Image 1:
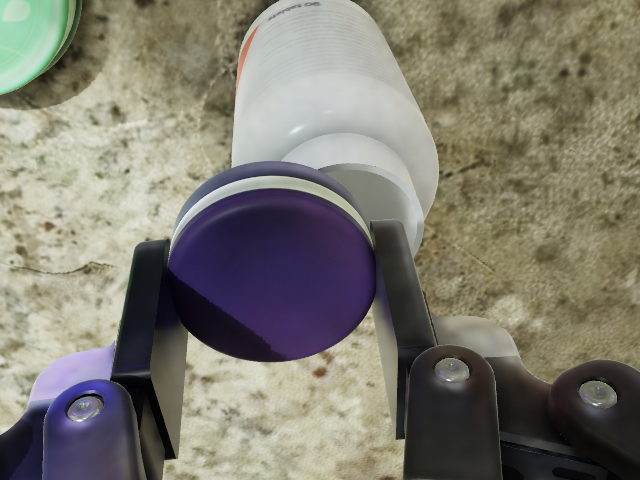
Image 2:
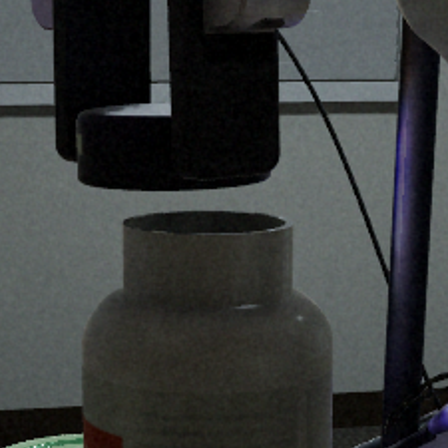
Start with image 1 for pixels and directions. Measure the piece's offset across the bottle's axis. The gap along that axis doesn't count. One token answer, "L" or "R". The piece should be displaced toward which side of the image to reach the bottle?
R

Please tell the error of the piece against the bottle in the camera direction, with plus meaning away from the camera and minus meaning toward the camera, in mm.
-3.6 mm
